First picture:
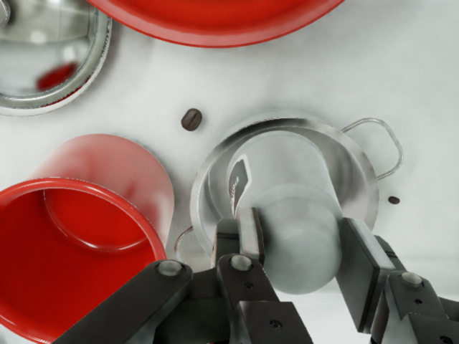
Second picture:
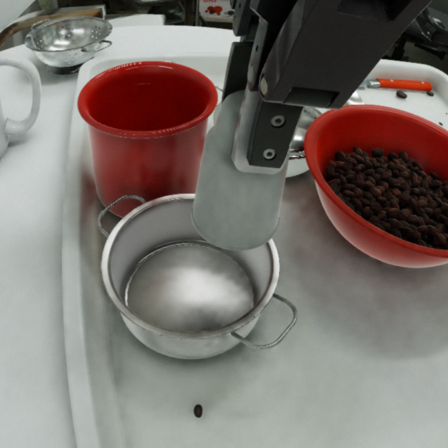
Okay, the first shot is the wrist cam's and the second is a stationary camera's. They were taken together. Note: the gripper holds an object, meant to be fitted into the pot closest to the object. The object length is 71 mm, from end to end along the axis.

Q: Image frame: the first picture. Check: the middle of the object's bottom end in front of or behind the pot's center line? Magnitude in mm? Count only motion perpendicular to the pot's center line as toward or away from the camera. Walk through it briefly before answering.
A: The first picture: leading end at (276, 178), pot at (284, 208)
The second picture: leading end at (235, 216), pot at (190, 257)
Let g be the gap along the axis, d the offset away from the first picture's camera, and s the offset to the right in the first picture
s ≈ 0.1 mm
In the first picture it looks -14.1 mm out along the axis: 0.47 g + 0.88 d = -14.1
In the second picture it looks 22.0 mm out along the axis: 0.61 g - 0.38 d - 0.7 s = 22.0
Solving: g = 19.7 mm, d = -26.5 mm
Answer: 26.5 mm in front
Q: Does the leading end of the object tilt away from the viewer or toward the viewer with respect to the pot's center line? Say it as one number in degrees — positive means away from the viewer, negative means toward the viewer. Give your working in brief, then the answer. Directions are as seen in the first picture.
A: If it were straight, the object would be seen about 24° from end-on
It's seen about 24° from end-on
Its tail end leans 24 - 24 = 0°
Answer: 0
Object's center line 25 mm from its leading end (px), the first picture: (283, 202)
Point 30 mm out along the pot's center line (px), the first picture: (291, 238)
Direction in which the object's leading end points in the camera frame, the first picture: [-0.02, -0.38, 0.92]
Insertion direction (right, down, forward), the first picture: [-0.01, -0.39, 0.92]
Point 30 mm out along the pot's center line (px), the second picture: (191, 219)
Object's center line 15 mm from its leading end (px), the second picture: (238, 196)
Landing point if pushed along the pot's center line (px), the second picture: (231, 240)
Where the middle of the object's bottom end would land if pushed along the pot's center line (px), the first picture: (272, 163)
